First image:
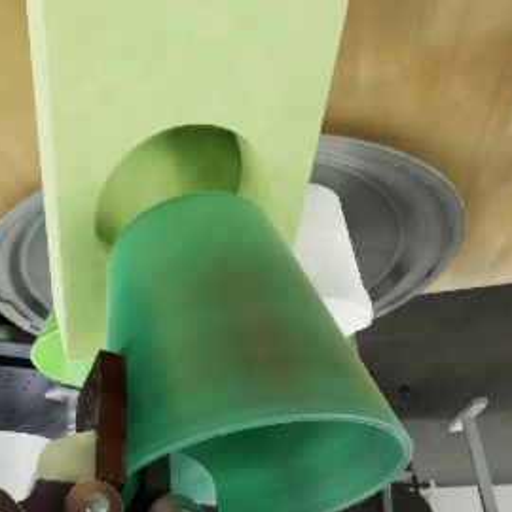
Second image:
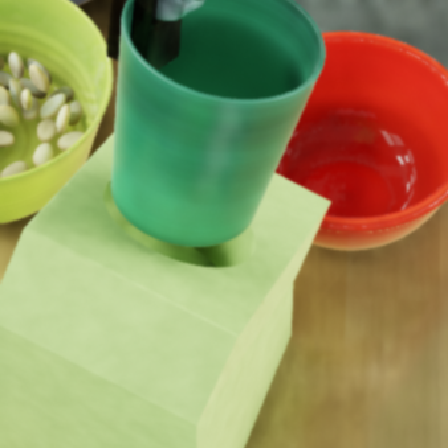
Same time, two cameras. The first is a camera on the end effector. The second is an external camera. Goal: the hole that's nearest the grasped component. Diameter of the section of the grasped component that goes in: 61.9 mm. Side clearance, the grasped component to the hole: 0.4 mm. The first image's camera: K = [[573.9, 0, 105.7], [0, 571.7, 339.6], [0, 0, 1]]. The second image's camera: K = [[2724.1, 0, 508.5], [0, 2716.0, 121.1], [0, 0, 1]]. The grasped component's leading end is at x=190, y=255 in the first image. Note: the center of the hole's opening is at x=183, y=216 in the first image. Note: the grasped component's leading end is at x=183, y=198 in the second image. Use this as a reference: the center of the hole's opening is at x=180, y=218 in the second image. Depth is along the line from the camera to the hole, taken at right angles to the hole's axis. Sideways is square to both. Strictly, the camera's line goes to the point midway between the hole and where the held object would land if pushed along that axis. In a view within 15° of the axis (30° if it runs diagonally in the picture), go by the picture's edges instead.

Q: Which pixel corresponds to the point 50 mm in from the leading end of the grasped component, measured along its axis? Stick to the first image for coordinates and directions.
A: x=224, y=380

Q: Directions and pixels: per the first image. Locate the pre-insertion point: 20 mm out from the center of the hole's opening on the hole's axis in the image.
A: x=202, y=244

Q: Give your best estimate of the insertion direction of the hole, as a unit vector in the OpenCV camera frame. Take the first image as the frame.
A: [-0.20, -0.62, 0.76]

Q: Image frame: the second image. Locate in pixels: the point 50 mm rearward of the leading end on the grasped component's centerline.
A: x=207, y=101

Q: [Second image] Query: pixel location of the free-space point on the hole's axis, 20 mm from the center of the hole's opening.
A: x=198, y=177

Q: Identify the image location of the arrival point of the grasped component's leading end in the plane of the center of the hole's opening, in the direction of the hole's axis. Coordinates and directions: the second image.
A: x=171, y=225

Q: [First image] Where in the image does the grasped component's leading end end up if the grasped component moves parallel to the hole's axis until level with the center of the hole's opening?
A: x=179, y=237

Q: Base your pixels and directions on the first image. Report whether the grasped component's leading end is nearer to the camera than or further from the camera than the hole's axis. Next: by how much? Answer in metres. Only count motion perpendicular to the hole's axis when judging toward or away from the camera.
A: further, 0.0061 m

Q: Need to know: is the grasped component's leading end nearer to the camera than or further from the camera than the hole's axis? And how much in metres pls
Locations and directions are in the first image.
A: further, 0.0061 m

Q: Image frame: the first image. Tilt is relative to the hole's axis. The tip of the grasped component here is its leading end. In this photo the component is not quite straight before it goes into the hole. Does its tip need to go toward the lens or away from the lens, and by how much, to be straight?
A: Away from the lens, 9°

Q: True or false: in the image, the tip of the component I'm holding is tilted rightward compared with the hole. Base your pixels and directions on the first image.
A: True

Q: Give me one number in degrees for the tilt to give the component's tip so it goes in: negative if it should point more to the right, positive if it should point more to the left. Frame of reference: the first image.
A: +12°

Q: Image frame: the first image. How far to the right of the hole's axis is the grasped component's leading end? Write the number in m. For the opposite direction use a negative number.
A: -0.0051
